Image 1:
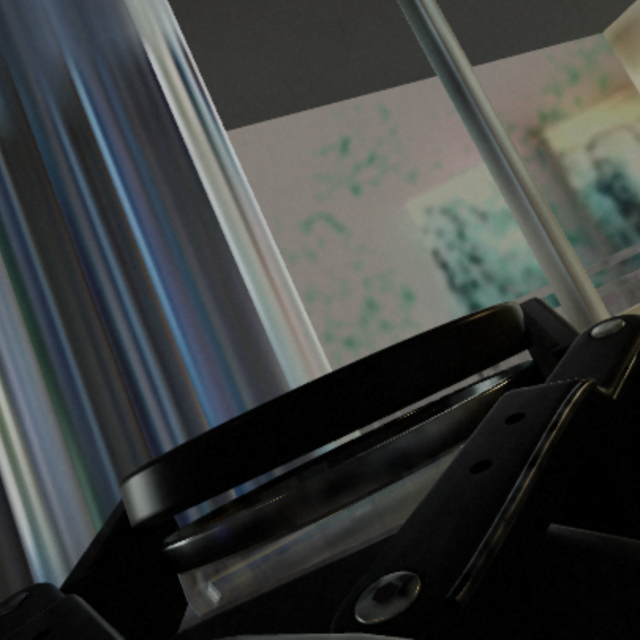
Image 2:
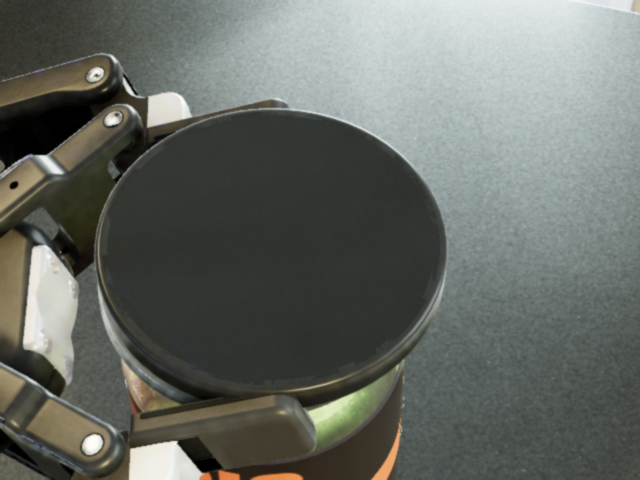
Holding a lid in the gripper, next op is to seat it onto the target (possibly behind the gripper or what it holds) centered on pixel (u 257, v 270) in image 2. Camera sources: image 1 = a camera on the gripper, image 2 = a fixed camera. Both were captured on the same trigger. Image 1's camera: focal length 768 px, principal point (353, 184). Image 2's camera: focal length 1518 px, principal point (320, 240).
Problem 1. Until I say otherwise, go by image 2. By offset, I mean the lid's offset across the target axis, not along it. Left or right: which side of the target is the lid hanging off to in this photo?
right
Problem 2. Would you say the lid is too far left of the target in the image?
No
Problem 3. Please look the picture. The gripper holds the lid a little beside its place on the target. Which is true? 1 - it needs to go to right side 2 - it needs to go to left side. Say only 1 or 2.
2
